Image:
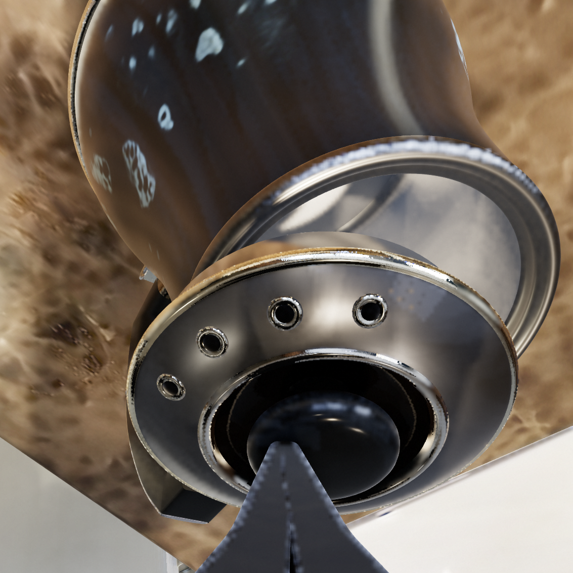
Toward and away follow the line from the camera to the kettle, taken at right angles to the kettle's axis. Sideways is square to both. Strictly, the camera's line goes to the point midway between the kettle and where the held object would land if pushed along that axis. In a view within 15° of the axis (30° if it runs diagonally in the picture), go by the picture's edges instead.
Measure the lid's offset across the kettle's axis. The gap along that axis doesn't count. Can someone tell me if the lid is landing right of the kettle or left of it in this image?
It's landing left of it.
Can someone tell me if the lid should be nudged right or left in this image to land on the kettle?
It should be nudged right.
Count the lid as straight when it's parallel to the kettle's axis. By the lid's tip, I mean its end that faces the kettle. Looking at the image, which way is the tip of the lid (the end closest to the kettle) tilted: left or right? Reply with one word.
right
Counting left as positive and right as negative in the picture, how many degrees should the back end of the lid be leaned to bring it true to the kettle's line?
-10°
